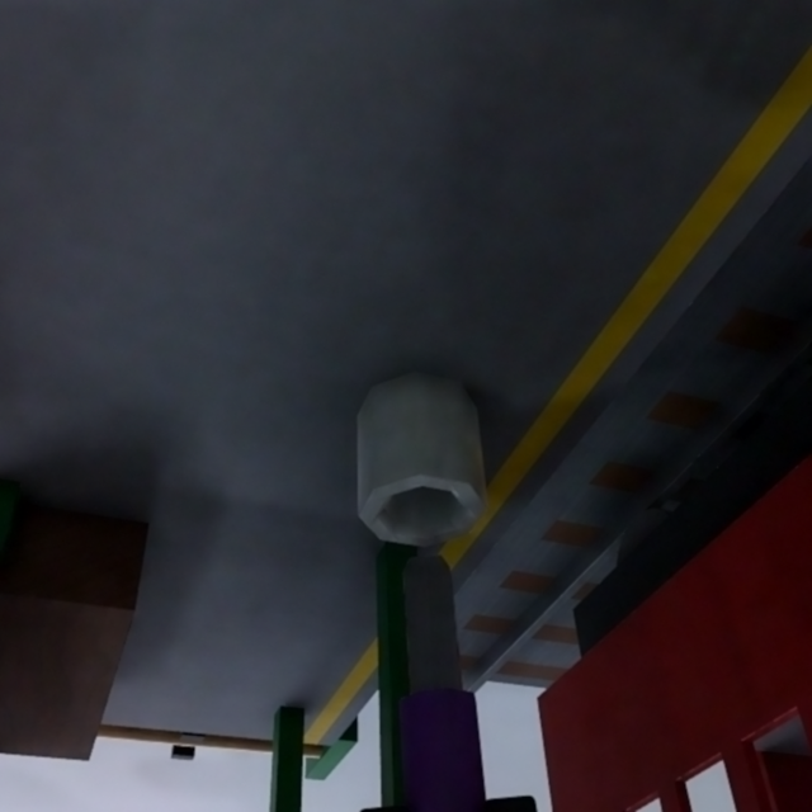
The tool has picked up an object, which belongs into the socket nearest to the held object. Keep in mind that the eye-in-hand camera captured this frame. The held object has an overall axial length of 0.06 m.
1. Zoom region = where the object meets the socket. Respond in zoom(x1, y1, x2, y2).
zoom(340, 460, 630, 750)
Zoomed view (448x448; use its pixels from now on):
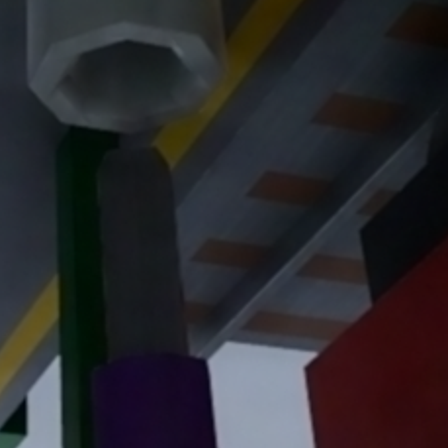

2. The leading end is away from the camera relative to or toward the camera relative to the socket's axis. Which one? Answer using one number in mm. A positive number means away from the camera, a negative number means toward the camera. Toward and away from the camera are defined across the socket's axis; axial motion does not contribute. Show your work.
Leading end at (134,157), socket at (128,81)
Gap along the axis ≈ 10.7 mm
Pushed straight in, it lands at (129,78)
Its miss has a component of 3.3 px toward the camera
Scale that way ≈ 4.75 px/mm
Offset = 3.3 / 4.75 = 0.7 mm
Answer: -0.7

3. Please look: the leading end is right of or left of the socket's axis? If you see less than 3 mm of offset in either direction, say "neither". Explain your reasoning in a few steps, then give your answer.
Leading end at (134,157), socket at (128,81)
Gap along the axis ≈ 10.7 mm
Pushed straight in, it lands at (129,78)
Its miss has a component of 1.1 px right
Scale that way ≈ 8.48 px/mm
Offset = 1.1 / 8.48 = 0.1 mm
Answer: neither

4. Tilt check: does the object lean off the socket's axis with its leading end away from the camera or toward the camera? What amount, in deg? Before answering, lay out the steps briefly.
Leading end at (134,157)
30 mm back along its center line: (155,430)
If it were straight, that would be at (150,421)
The difference has a component of 10.5 px away from the camera
At about 3.75 px/mm, that's 10.5 / 3.75 = 2.8 mm
Its back end leans asin(2.8 / 30) = 5° that way, so its leading end points toward the camera
Answer: Toward, 5 deg

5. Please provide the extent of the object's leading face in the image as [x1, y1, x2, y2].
[100, 141, 166, 173]

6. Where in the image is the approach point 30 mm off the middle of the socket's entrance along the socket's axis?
(143,322)

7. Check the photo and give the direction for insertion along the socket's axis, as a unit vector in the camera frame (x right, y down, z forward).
[-0.04, -0.76, 0.65]

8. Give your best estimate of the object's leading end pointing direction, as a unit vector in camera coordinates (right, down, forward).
[-0.06, -0.82, 0.57]
